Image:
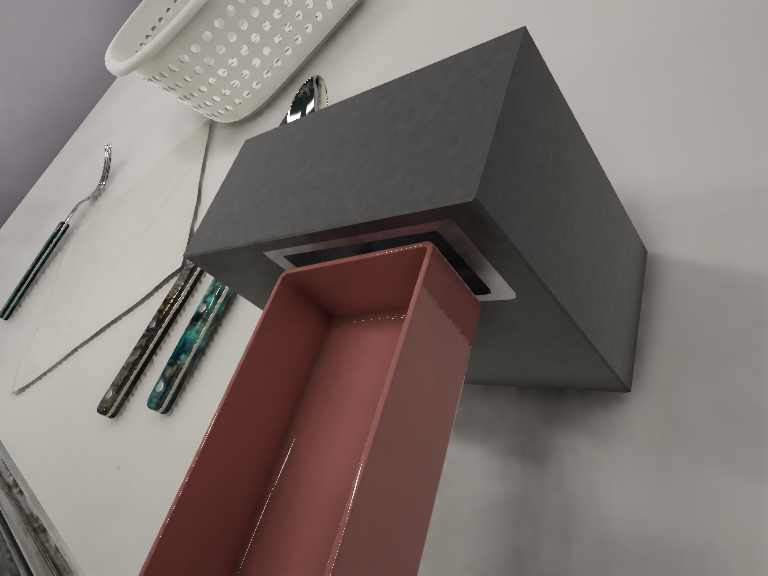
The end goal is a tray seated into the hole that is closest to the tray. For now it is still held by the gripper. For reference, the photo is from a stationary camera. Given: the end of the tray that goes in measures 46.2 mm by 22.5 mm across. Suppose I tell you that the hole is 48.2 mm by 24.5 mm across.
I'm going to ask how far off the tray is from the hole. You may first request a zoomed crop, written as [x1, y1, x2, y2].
[160, 116, 620, 576]
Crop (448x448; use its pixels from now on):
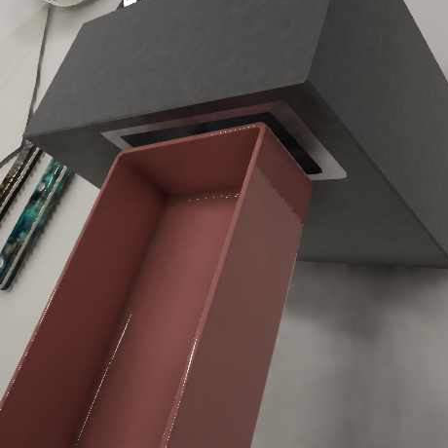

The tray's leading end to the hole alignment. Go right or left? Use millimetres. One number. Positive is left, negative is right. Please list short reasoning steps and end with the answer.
Leading end at x=212, y=164, hole at x=216, y=153
Gap along the axis ≈ 2.8 mm
Pushed straight in, it lands at x=216, y=154
Its miss has a component of 0.0 px left
Scale that way ≈ 4.09 px/mm
Offset = 0.0 / 4.09 = 0.0 mm
=> 0.0

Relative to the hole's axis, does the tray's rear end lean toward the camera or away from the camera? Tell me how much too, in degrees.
Toward, 5 degrees

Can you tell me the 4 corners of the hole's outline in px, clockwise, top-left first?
x=119, y=136, x=269, y=111, x=326, y=173, x=179, y=183

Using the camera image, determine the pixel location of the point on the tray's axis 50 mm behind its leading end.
x=138, y=370

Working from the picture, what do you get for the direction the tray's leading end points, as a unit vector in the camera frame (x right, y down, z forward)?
[0.29, -0.81, 0.51]

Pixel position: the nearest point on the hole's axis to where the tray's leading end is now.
x=212, y=163

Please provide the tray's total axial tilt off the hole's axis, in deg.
5 degrees
